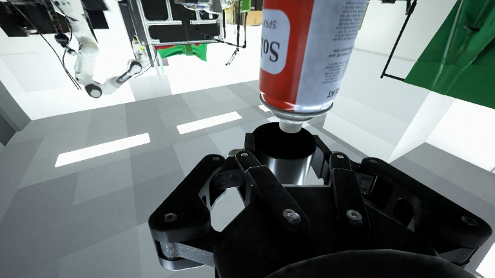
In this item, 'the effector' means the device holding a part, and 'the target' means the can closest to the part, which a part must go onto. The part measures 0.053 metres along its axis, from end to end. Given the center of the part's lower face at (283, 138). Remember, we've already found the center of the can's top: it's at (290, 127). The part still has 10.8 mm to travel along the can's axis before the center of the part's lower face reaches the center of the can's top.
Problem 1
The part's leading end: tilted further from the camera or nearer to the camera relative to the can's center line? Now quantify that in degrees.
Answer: 0°

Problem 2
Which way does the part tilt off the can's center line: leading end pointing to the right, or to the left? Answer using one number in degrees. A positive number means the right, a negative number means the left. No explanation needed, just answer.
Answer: 0

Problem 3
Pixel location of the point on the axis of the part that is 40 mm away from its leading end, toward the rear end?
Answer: (277, 172)

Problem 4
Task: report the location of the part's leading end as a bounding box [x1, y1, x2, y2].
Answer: [251, 121, 316, 160]

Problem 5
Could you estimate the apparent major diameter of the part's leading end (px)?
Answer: 66 px

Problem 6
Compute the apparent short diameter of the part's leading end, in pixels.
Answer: 37 px

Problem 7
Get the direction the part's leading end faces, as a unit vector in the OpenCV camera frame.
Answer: [0.02, -0.81, -0.59]

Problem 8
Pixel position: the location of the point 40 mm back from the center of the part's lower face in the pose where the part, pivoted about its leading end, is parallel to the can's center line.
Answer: (277, 172)

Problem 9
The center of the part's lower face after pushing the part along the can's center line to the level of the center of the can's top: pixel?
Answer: (285, 127)
